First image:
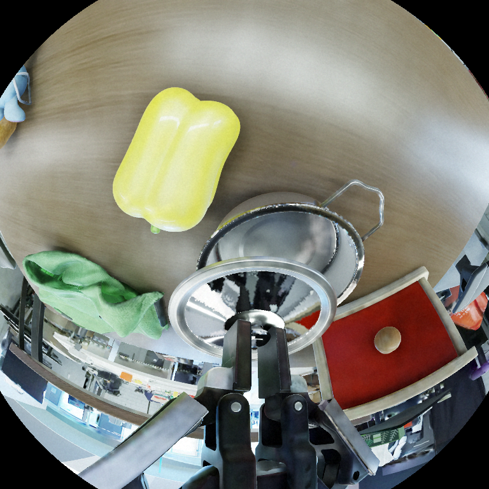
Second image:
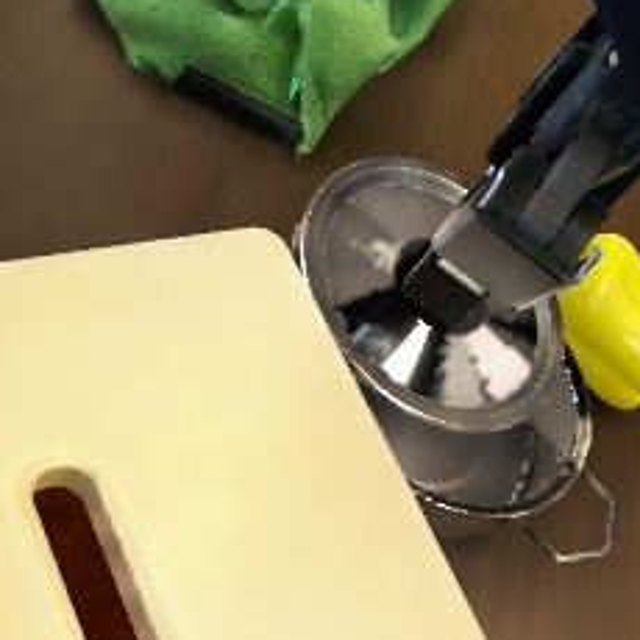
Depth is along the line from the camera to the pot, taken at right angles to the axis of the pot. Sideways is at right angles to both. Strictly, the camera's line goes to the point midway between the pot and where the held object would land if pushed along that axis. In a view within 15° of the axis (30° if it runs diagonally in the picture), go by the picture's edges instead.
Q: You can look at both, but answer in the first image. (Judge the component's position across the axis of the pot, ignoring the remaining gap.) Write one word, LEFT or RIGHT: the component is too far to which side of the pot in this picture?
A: LEFT
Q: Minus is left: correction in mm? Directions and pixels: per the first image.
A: 18.8 mm
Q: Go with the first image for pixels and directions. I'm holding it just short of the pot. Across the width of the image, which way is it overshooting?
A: To the left.
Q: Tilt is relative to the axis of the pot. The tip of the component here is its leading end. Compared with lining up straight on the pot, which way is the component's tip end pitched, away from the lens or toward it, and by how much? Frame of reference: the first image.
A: Away from the lens, 5°
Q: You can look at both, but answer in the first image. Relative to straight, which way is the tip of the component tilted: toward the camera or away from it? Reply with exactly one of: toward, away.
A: away
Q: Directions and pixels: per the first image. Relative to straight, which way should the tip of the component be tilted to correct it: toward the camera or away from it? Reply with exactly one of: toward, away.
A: toward
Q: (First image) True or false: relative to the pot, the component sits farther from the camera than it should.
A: True
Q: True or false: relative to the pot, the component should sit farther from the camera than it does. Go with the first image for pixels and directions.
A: False
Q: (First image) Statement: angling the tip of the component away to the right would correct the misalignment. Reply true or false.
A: true
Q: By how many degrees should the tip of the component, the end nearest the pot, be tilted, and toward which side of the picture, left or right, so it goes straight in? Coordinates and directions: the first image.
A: 3° to the right
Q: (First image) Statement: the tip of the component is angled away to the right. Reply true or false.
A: false
